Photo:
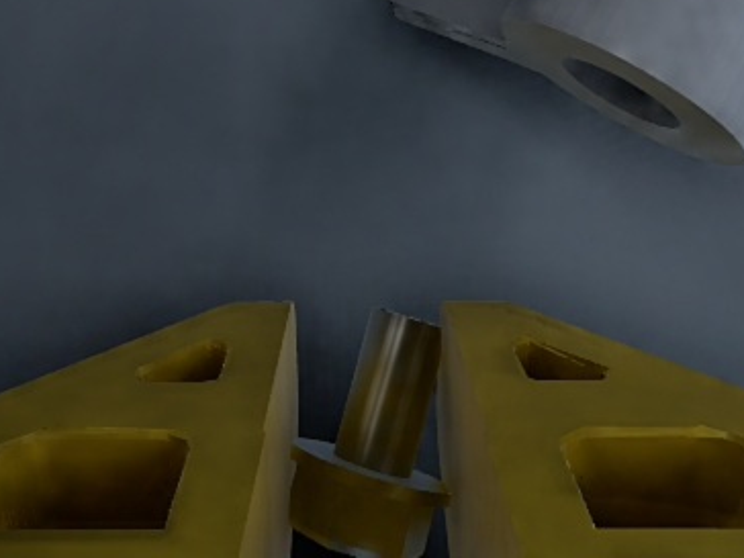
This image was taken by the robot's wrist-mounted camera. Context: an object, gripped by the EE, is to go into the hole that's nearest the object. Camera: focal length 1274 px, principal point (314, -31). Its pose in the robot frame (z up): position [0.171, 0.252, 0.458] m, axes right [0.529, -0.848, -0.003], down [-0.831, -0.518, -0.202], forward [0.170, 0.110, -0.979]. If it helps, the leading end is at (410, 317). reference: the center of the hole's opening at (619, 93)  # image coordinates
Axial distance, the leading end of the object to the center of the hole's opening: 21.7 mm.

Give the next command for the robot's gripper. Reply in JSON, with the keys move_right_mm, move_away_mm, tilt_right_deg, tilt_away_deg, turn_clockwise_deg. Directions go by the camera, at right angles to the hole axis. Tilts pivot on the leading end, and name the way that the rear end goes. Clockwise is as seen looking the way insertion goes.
{"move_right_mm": 4.9, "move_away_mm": -7.5, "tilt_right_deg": -16, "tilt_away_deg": 0, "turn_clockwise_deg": 0}
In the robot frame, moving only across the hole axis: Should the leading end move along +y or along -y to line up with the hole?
-y
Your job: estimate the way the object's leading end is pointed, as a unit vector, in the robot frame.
[0.96, 0.27, -0.03]
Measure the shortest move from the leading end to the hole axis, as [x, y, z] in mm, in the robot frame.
[0.0, -4.0, 8.0]
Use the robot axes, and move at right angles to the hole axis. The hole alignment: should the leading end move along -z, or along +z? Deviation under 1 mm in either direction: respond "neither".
+z
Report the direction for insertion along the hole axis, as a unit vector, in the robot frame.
[1.00, 0.00, 0.00]
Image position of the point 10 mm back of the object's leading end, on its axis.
(375, 451)
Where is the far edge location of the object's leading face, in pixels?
(411, 317)
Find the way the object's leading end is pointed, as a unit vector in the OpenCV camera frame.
[0.28, -0.93, 0.22]
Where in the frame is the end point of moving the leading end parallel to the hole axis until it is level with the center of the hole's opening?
(551, 77)
